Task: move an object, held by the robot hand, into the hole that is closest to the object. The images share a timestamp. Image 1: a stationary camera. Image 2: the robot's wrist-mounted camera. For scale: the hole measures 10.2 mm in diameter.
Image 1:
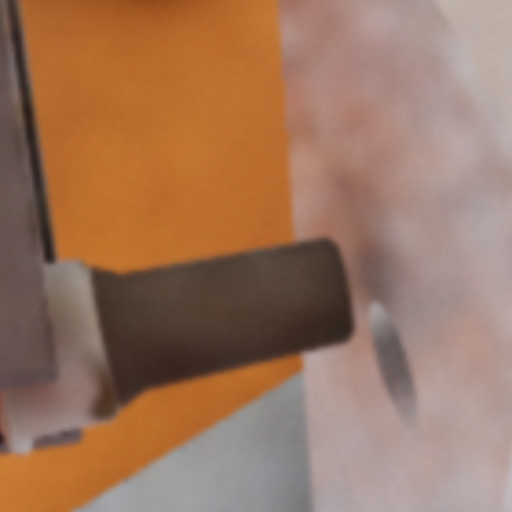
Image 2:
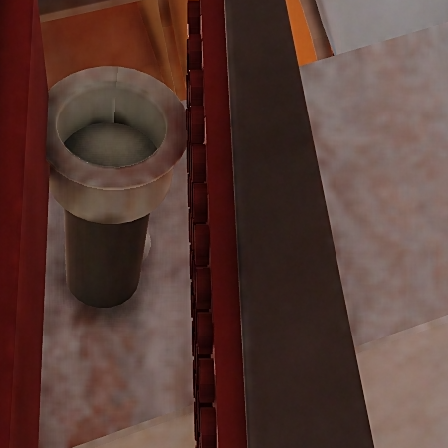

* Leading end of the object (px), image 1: (344, 288)
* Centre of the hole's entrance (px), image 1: (393, 365)
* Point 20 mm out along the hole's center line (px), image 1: (145, 445)
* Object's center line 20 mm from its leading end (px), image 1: (90, 341)
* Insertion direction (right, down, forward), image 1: [0.95, -0.31, 0.10]
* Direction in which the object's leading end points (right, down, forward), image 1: [0.98, -0.20, 0.01]
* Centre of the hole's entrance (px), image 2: (107, 243)
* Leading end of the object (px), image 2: (102, 279)
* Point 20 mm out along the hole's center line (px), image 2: (99, 116)
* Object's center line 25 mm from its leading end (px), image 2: (110, 138)
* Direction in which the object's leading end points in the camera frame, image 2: [-0.04, 0.61, 0.79]
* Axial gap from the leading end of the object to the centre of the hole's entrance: 1.6 mm
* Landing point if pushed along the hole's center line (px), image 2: (103, 288)
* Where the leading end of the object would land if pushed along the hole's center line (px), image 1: (364, 282)
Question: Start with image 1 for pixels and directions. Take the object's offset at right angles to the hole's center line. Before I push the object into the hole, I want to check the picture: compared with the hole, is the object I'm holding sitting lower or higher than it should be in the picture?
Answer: higher
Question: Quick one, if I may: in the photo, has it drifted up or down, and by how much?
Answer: Up, 6.8 mm
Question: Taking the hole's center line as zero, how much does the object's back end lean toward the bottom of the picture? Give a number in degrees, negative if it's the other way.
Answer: -5.9
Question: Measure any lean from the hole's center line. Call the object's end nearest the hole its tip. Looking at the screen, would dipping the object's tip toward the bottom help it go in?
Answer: No
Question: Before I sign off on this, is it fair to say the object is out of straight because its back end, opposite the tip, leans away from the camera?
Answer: Yes
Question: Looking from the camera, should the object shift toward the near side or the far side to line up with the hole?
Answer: Near side
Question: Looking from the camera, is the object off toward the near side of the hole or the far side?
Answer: Far side
